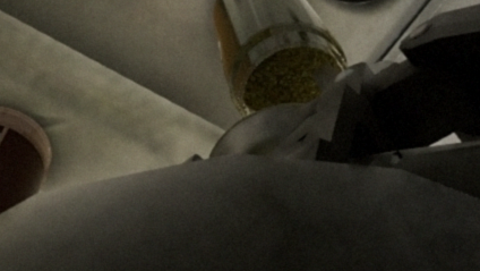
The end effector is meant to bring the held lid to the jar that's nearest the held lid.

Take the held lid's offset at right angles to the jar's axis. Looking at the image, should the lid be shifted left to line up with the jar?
No

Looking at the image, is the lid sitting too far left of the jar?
Yes

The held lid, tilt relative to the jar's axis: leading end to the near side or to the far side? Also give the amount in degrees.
Near side, 0.7°

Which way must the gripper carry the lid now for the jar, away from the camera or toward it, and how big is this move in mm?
Toward the camera, 2.8 mm.

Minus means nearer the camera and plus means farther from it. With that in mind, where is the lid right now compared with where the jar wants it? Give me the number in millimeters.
+2.8 mm

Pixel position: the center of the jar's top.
(296, 95)

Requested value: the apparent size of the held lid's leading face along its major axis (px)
160 px

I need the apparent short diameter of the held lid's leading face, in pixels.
126 px

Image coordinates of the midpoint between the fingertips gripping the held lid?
(273, 137)

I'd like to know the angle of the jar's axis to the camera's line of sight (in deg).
32.1°

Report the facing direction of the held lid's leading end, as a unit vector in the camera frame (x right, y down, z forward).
[-0.18, -0.37, 0.91]

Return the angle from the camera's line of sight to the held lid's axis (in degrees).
40.0°

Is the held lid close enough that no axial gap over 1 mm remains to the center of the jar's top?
No

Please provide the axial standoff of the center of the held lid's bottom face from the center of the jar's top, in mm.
30.8 mm

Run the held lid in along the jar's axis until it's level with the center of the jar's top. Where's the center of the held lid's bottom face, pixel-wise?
(267, 114)

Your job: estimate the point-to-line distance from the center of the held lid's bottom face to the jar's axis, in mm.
12.1 mm
